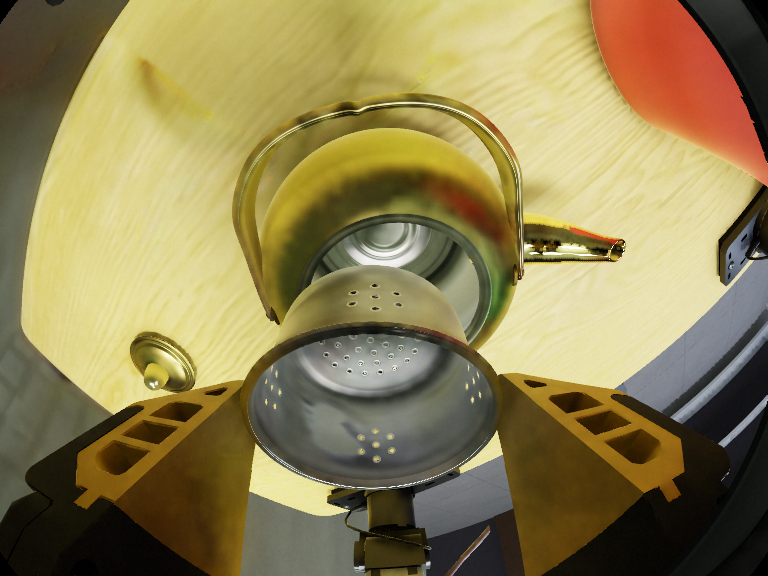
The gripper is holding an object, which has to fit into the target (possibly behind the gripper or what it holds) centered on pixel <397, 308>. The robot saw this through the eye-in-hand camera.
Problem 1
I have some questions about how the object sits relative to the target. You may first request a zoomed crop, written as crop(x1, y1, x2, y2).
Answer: crop(90, 160, 480, 550)
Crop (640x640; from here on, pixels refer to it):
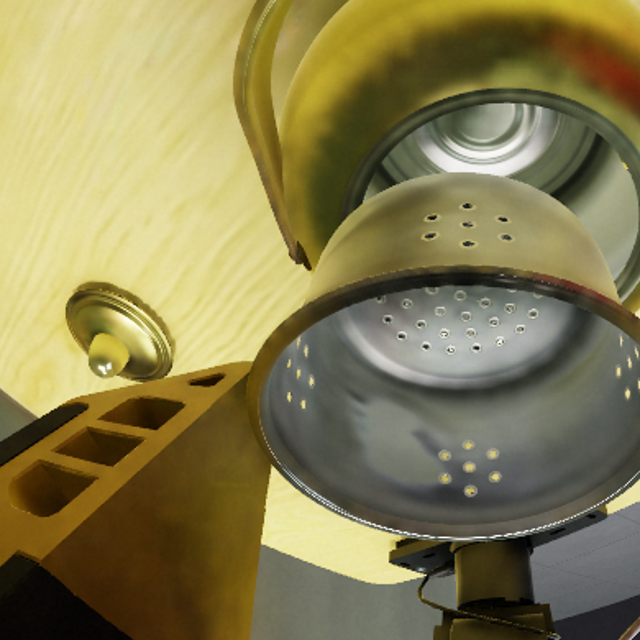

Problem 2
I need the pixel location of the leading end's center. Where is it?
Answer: (461, 294)

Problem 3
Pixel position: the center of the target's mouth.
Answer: (505, 243)

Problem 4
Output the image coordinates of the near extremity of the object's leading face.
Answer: (447, 174)

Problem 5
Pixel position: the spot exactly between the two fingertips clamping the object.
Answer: (465, 385)

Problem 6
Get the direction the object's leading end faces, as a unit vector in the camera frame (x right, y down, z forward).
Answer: [-0.05, -0.48, 0.88]

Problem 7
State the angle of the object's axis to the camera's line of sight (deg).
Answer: 38

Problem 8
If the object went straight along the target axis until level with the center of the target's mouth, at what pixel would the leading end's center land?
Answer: (460, 258)

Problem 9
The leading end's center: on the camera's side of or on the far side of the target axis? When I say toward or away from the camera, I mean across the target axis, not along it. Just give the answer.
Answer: Far side

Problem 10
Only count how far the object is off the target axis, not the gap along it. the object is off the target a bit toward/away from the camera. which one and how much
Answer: away, 3.4 mm

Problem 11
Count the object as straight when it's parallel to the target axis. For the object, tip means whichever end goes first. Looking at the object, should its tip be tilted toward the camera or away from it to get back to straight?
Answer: toward

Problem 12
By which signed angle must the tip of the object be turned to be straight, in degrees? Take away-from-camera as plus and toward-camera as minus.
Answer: -4°

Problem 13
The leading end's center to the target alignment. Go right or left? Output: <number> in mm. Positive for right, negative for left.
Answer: 11.3

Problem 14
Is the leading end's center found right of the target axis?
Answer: No
